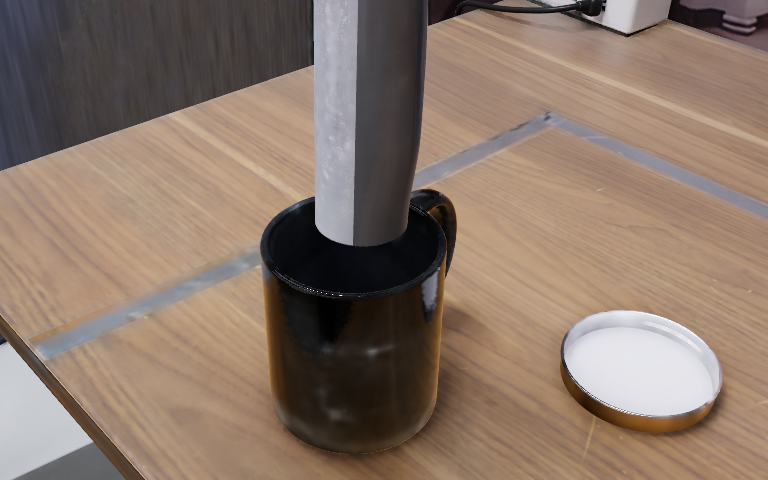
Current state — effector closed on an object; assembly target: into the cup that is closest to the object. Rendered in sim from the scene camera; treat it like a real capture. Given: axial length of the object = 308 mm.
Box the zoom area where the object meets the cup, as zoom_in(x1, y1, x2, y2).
zoom_in(190, 0, 630, 440)
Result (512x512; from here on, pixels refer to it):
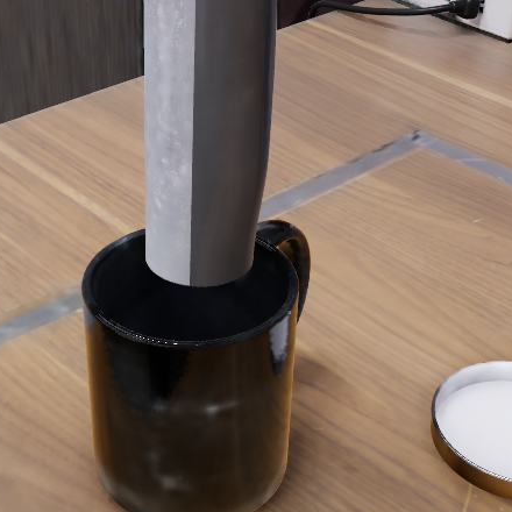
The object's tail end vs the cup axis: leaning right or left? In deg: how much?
Right, 1°
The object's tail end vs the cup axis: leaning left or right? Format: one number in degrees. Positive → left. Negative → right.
-1
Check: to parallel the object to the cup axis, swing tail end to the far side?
No
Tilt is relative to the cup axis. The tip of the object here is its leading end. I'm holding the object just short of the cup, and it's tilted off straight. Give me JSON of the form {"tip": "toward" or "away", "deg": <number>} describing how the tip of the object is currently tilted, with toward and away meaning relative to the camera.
{"tip": "toward", "deg": 2}
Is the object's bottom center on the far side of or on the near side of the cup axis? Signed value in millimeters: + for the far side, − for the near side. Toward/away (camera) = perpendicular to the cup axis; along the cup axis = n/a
7
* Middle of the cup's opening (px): [190, 278]
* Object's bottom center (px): [199, 259]
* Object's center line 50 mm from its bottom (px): [202, 153]
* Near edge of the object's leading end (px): [199, 289]
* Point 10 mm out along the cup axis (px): [190, 258]
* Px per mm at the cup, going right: 2.4
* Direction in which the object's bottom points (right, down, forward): [-0.04, 0.84, 0.55]
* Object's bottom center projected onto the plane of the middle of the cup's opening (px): [199, 268]
